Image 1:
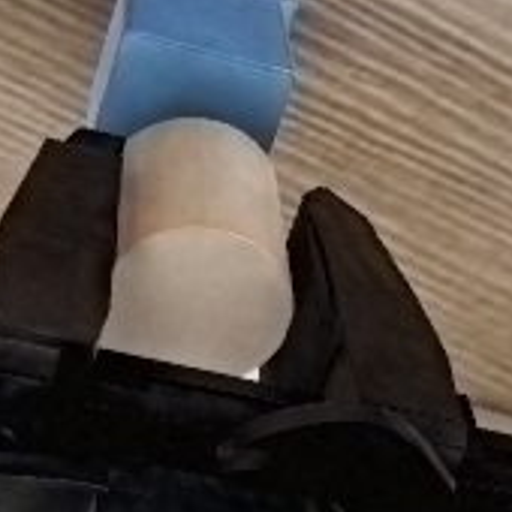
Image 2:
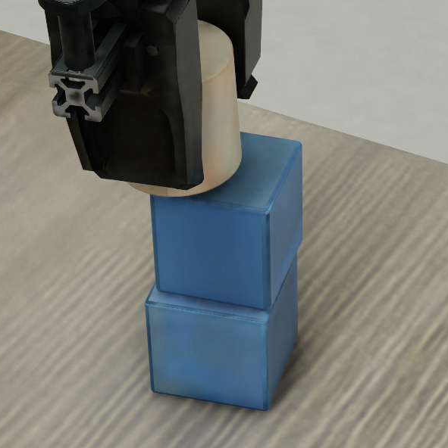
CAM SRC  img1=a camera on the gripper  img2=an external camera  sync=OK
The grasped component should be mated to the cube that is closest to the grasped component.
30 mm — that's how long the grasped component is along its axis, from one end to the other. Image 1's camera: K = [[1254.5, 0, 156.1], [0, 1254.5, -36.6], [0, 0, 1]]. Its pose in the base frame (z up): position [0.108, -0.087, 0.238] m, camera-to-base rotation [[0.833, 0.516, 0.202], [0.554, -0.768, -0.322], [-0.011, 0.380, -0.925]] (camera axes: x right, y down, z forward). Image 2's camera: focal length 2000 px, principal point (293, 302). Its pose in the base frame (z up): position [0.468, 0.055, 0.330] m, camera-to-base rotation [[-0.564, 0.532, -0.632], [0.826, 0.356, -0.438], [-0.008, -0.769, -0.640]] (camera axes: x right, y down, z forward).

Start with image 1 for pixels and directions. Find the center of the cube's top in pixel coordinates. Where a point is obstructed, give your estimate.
(186, 127)
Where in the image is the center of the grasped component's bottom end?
(189, 190)
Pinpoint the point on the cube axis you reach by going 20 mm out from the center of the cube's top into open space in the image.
(188, 195)
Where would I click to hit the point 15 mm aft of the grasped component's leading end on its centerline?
(191, 247)
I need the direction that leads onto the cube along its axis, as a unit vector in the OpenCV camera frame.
[0.01, -0.38, 0.92]
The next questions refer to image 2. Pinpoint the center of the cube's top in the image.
(227, 165)
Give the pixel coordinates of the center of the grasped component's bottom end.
(179, 160)
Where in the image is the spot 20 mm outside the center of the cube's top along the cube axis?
(224, 93)
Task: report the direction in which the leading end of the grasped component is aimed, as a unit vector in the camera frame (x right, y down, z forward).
[0.05, 0.76, 0.64]
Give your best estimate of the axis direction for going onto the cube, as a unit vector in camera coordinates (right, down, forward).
[0.01, 0.77, 0.64]
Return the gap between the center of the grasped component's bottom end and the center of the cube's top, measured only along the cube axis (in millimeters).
2
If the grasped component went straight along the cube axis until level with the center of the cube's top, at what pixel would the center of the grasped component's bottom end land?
(179, 166)
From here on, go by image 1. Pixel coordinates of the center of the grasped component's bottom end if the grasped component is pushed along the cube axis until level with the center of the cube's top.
(189, 184)
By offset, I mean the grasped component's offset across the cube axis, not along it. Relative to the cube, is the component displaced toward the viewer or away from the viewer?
Away from the viewer
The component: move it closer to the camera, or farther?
Closer
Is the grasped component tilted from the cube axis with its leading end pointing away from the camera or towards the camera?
Towards
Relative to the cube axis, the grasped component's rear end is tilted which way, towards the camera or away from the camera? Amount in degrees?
2 deg away
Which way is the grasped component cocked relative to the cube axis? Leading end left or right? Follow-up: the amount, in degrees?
0 deg
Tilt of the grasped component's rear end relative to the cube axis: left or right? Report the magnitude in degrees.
0 deg
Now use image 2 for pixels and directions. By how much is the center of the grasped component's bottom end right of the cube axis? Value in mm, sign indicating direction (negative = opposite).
-11
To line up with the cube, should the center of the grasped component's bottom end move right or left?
Right
